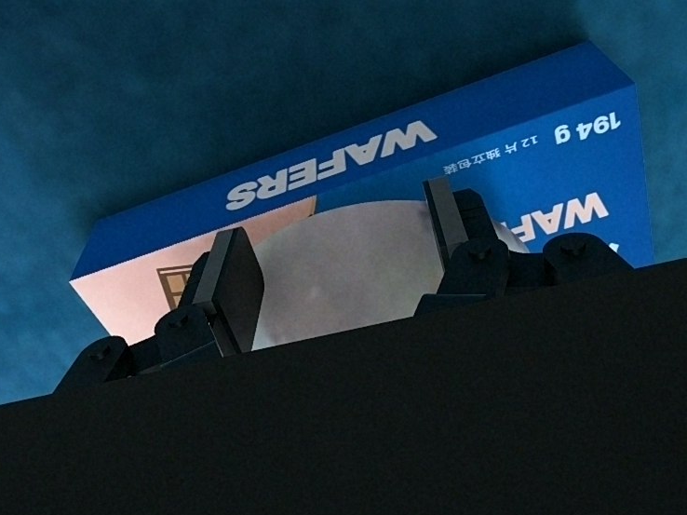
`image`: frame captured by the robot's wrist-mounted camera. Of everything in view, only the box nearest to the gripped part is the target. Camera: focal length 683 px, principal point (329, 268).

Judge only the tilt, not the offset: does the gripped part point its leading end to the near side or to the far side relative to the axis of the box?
Near side
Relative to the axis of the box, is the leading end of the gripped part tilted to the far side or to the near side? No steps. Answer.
Near side
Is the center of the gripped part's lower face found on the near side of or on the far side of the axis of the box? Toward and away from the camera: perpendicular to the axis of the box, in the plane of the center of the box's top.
Near side
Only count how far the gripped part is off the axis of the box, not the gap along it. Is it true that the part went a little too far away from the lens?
No
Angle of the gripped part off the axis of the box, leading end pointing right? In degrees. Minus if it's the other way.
-1
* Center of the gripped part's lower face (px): (375, 313)
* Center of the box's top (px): (372, 291)
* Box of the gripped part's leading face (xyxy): [214, 199, 537, 392]
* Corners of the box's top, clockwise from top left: (66, 281), (636, 79), (663, 300), (188, 438)
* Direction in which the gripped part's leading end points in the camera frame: [-0.08, -0.78, 0.62]
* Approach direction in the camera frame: [-0.03, -0.59, 0.81]
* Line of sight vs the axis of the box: 38°
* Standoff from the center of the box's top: 20 mm
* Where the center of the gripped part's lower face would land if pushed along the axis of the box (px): (370, 280)
